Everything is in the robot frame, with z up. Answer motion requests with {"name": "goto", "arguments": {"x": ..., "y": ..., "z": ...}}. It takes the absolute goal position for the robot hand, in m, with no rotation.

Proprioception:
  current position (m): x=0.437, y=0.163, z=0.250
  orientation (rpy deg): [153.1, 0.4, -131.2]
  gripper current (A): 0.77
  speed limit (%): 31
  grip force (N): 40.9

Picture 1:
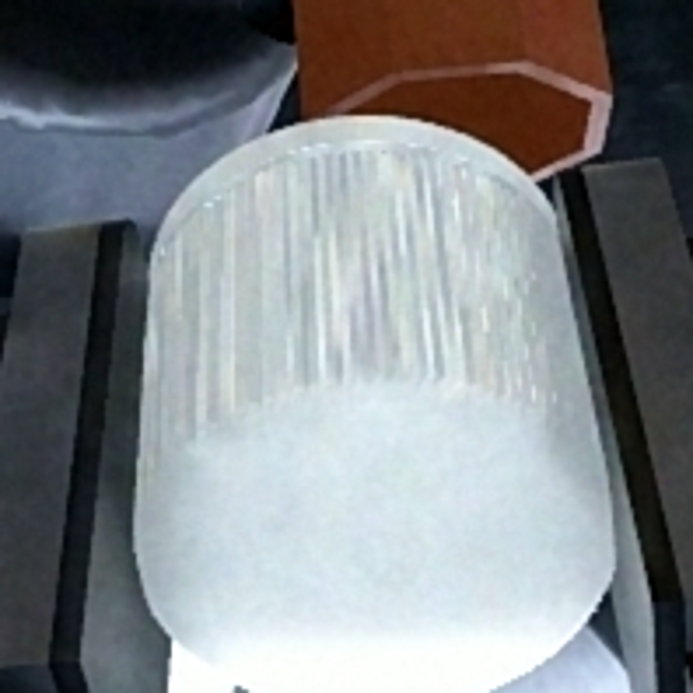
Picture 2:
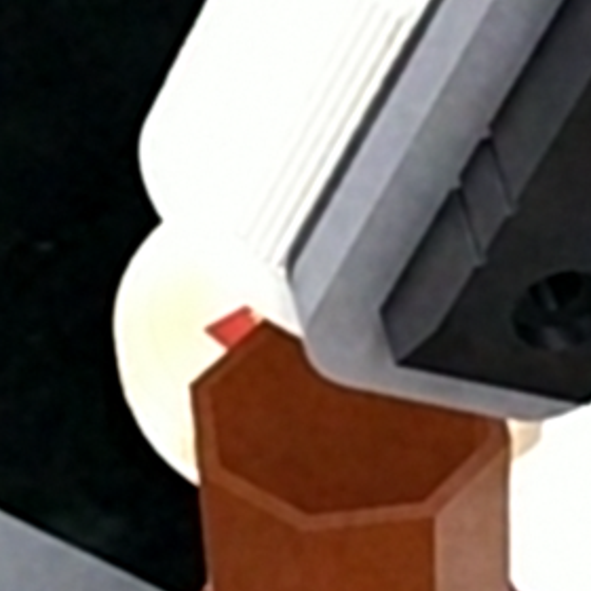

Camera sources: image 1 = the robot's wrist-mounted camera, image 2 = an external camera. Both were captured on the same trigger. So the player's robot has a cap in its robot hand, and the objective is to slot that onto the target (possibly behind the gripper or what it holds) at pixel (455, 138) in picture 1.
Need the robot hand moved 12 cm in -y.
{"name": "goto", "arguments": {"x": 0.437, "y": 0.043, "z": 0.250}}
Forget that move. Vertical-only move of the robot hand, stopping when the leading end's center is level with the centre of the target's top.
{"name": "goto", "arguments": {"x": 0.437, "y": 0.163, "z": 0.239}}
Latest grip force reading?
40.9 N
